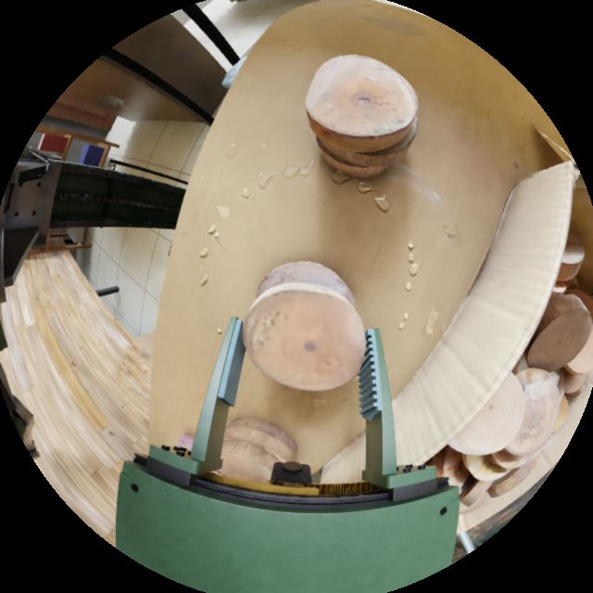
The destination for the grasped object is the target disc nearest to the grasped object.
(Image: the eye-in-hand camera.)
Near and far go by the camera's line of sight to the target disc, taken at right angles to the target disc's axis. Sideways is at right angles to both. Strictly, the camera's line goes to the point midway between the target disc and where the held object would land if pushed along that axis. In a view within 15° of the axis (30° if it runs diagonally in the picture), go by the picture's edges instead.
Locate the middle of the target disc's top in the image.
(303, 312)
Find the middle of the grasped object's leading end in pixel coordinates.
(303, 333)
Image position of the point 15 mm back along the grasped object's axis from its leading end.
(302, 343)
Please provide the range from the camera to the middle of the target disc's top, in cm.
14.3 cm
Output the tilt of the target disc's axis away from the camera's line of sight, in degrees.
20 deg
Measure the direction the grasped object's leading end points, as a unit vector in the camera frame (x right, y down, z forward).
[0.07, -0.21, 0.97]
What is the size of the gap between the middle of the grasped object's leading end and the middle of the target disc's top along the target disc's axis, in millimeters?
11.8 mm
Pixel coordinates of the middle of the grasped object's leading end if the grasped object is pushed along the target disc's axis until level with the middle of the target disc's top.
(307, 327)
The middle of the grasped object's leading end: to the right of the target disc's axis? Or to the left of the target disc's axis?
right
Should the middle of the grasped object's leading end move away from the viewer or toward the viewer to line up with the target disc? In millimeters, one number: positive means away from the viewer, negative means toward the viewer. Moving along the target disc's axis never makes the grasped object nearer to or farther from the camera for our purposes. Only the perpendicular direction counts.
-8.0
